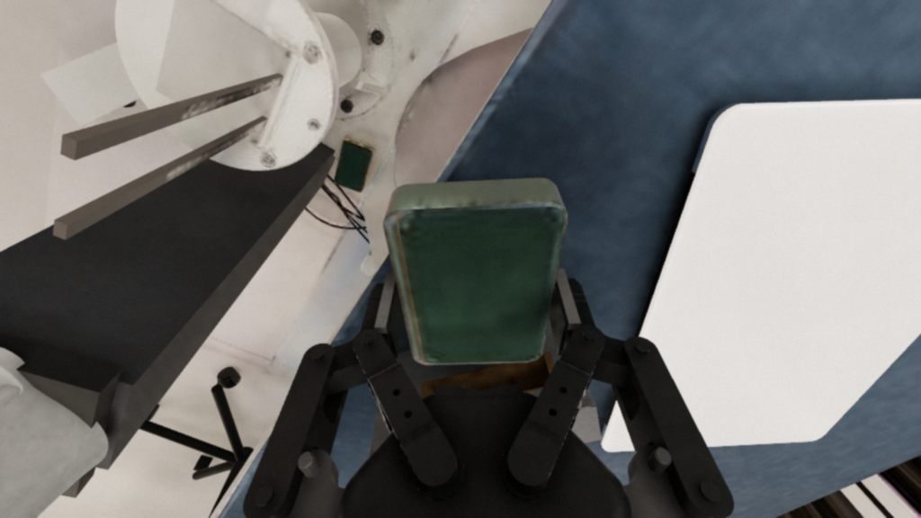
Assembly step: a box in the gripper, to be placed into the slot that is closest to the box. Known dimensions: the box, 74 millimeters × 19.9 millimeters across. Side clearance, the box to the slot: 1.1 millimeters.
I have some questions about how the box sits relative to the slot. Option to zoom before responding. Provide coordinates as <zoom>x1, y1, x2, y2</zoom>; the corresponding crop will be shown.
<zoom>270, 148, 640, 518</zoom>
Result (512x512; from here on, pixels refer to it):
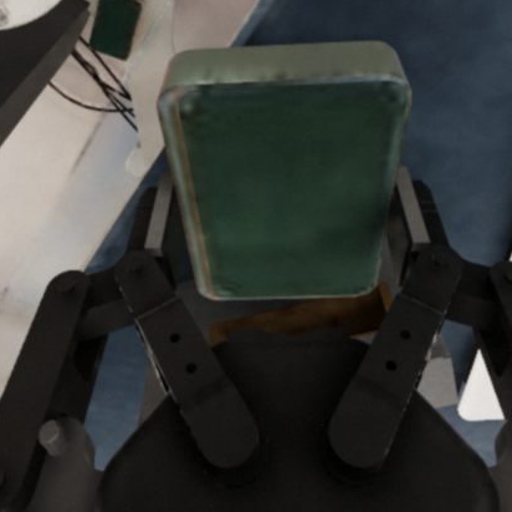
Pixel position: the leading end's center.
(286, 279)
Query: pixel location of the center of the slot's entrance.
(299, 325)
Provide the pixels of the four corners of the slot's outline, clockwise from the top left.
(218, 324), (378, 285), (391, 326), (216, 367)
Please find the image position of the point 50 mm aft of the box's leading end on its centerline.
(284, 200)
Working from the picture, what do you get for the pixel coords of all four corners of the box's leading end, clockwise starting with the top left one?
(213, 262), (358, 258), (364, 297), (209, 301)
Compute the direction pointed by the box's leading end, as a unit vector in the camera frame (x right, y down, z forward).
[0.04, 0.75, 0.66]
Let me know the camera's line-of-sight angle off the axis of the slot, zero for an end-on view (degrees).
39°
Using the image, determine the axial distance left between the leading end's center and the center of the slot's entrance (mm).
19.2 mm
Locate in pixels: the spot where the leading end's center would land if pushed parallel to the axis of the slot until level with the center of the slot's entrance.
(297, 307)
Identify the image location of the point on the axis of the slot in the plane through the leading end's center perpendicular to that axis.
(287, 297)
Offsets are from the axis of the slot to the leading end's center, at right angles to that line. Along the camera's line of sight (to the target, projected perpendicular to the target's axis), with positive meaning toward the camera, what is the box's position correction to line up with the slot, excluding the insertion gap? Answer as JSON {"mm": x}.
{"mm": 9.5}
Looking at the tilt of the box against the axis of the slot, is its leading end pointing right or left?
Left
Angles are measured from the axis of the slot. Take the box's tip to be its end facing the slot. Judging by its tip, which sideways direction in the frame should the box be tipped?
Right
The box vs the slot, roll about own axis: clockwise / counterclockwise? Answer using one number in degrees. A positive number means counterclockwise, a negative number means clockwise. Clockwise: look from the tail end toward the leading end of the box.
-4
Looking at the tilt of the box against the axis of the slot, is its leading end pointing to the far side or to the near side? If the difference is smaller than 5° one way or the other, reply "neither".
Far side
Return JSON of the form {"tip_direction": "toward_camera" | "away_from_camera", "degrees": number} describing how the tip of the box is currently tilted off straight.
{"tip_direction": "away_from_camera", "degrees": 12}
